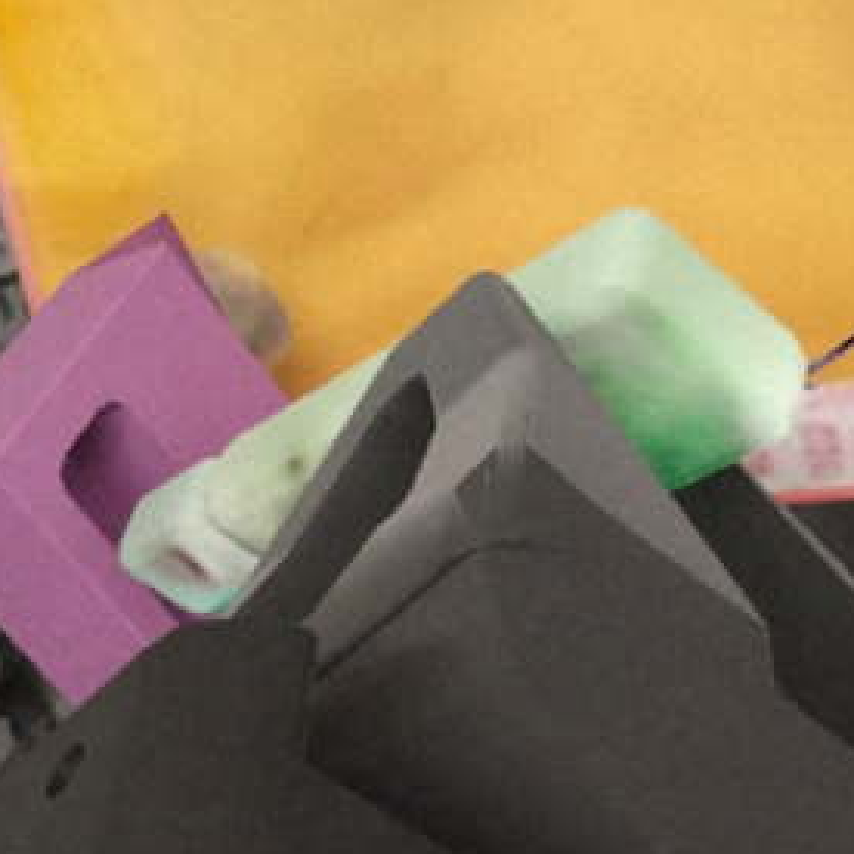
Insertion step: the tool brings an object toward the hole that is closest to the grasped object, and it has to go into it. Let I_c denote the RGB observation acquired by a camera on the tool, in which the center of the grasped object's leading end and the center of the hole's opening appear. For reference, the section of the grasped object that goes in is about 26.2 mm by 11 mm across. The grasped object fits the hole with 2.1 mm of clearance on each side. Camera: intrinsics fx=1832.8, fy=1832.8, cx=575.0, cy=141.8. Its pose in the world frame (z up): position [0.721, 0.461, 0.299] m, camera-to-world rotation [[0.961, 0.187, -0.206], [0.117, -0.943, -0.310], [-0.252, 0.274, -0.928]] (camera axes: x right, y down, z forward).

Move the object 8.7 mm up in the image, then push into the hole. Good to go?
No. Tilt the object's tail end 10° down in the image and 6° away from the camera, pivoting on its leading end. Twist it 9° clockwise, as seen from its tail end. Then make that move, and slide it straight in.

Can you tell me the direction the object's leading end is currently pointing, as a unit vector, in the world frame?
[-0.70, -0.68, -0.24]

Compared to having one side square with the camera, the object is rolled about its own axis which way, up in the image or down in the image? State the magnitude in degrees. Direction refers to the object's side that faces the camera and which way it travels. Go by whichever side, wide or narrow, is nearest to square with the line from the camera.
down, 35°

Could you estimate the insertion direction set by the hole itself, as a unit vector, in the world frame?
[-0.82, -0.52, -0.21]

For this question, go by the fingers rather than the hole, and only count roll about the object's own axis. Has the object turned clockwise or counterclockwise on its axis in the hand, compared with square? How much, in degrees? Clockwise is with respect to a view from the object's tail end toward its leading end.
0°

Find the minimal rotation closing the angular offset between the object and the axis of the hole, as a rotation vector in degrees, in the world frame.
[1, 3, -11]

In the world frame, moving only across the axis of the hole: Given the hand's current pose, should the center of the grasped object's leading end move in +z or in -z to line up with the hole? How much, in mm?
-z, 4.3 mm
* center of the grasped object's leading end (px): (203, 585)
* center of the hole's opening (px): (159, 520)
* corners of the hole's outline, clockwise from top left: (114, 388), (258, 560), (203, 652), (49, 475)
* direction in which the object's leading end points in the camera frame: [-0.69, 0.44, 0.58]
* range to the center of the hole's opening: 23.3 cm
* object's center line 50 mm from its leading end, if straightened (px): (536, 511)
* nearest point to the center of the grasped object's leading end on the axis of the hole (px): (196, 510)
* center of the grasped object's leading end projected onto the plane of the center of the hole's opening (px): (165, 593)
